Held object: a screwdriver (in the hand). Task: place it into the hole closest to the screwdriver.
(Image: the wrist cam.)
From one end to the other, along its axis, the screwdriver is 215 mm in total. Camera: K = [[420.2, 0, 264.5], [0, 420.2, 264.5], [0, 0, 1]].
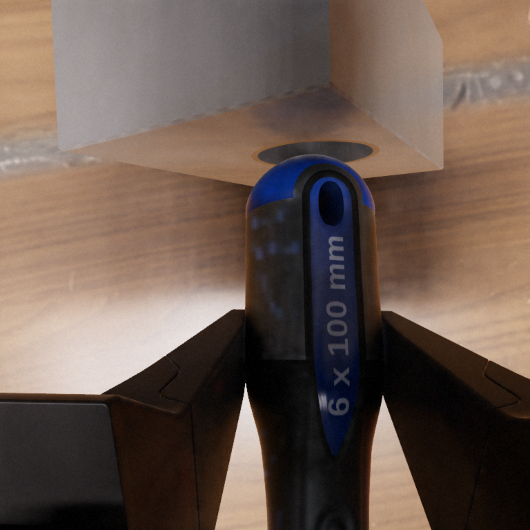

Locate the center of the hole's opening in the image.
(314, 155)
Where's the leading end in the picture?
(308, 165)
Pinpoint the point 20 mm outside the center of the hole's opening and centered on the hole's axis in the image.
(315, 221)
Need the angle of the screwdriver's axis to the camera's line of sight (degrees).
63 degrees
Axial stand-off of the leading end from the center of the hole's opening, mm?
5.3 mm
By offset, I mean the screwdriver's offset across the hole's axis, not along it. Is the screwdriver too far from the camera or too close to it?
Too close to the camera, by 12.6 mm.
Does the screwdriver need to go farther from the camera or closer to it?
Farther from the camera, by 12.6 mm.
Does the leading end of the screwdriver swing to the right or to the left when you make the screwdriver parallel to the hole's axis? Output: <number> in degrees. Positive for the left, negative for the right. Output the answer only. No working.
0
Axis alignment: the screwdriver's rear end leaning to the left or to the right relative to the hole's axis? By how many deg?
0 degrees
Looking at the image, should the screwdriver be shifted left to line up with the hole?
No
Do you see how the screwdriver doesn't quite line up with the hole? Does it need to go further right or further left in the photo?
It needs to go further right.
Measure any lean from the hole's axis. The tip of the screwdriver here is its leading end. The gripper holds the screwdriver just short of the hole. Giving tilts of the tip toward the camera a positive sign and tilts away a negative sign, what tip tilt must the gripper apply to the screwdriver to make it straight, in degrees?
+16°
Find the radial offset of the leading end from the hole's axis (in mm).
12.7 mm
